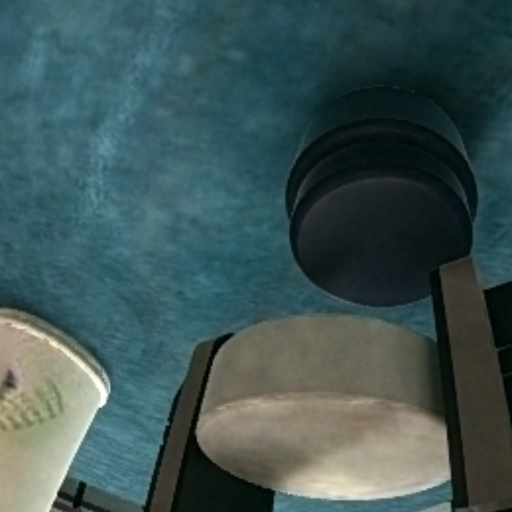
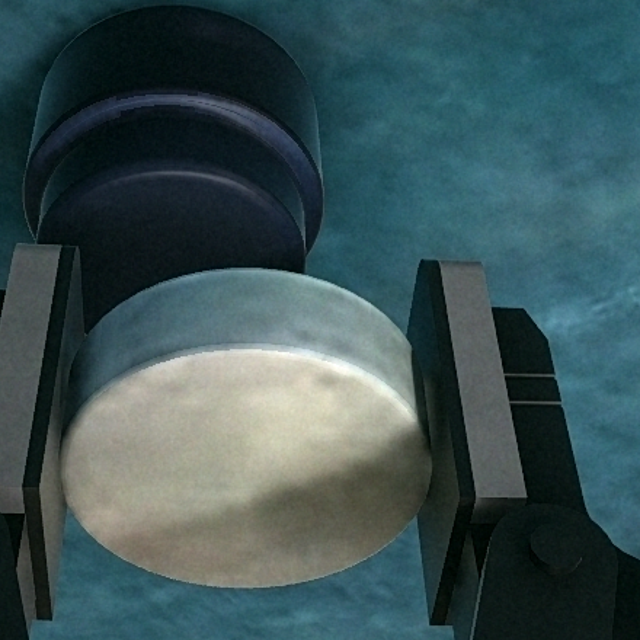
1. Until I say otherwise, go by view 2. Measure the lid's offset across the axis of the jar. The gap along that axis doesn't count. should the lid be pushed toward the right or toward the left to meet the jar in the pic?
toward the left

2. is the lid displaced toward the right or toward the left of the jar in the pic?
toward the right

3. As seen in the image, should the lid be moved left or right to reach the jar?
Left

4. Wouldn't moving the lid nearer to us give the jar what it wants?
No

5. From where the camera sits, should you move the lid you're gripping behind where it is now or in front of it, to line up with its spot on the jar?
Behind

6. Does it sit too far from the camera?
No.
